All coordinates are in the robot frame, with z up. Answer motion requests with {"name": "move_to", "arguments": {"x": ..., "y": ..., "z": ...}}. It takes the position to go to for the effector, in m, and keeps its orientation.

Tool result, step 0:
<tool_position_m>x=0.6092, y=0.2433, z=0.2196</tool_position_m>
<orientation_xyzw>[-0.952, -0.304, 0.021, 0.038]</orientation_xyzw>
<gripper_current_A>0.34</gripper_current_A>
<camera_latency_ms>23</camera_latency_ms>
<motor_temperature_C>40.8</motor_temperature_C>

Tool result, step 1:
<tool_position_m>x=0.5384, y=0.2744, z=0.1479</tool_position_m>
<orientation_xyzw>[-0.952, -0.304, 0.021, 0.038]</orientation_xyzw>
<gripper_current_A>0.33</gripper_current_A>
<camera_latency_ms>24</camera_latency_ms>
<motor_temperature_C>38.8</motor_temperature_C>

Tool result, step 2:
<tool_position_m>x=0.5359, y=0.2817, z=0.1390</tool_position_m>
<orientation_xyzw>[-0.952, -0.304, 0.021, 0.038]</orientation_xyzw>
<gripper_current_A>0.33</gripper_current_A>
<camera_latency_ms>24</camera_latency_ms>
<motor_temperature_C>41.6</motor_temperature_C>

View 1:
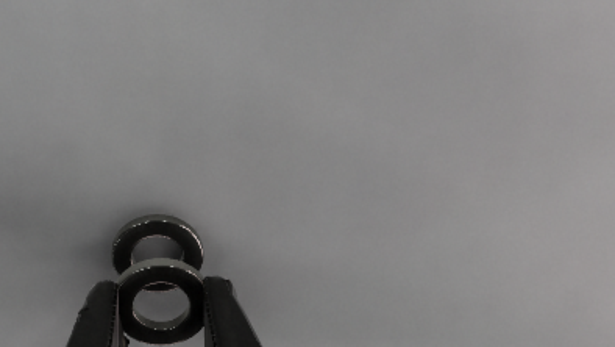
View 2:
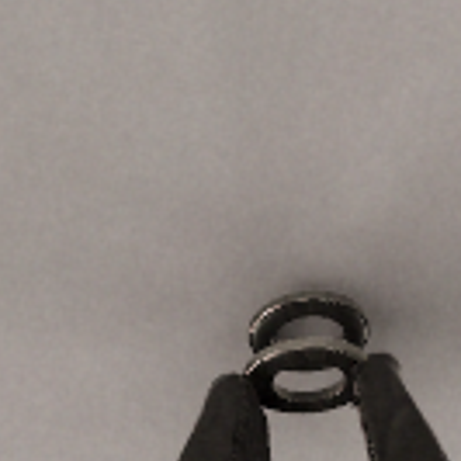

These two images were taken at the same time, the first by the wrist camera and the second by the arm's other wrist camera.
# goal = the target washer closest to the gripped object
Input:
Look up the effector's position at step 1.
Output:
x=0.5384, y=0.2744, z=0.1479

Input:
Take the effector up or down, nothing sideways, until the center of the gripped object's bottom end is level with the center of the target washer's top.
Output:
{"name": "move_to", "arguments": {"x": 0.5359, "y": 0.2817, "z": 0.1312}}
